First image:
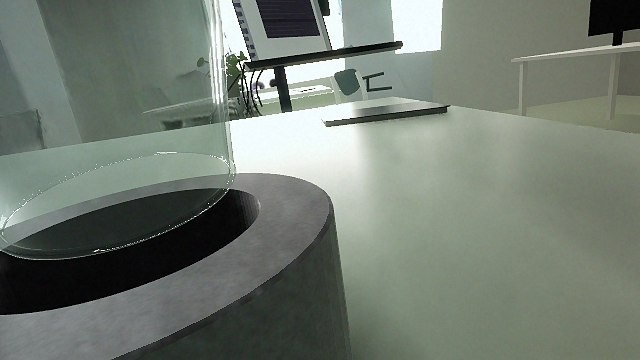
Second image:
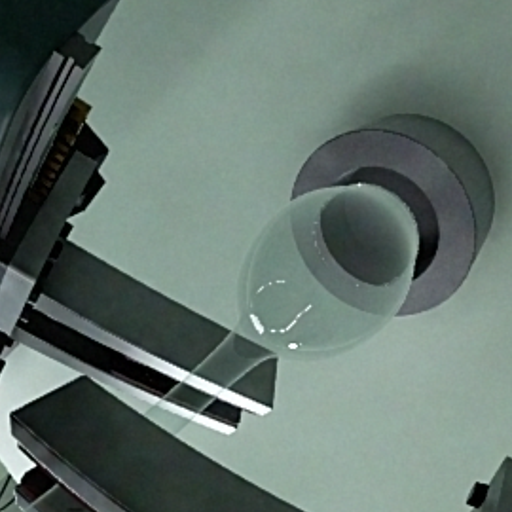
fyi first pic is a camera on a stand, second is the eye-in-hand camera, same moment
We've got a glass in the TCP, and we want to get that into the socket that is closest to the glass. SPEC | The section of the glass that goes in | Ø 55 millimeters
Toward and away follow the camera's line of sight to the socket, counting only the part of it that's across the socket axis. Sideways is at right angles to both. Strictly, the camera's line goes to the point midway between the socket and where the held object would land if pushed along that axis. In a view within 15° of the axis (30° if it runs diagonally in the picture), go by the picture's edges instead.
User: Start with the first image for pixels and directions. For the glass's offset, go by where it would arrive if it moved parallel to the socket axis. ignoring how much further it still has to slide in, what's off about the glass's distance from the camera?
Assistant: it's too far

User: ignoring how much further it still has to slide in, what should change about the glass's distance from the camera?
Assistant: make it closer

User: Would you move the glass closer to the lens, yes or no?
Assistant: Yes

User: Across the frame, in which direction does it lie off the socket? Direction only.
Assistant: right

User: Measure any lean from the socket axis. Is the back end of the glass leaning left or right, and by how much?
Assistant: Left, 2.9°

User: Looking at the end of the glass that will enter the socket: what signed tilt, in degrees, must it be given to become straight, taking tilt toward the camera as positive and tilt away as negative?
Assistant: 9.7°

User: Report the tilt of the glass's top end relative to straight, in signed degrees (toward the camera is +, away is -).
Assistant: +9.7°
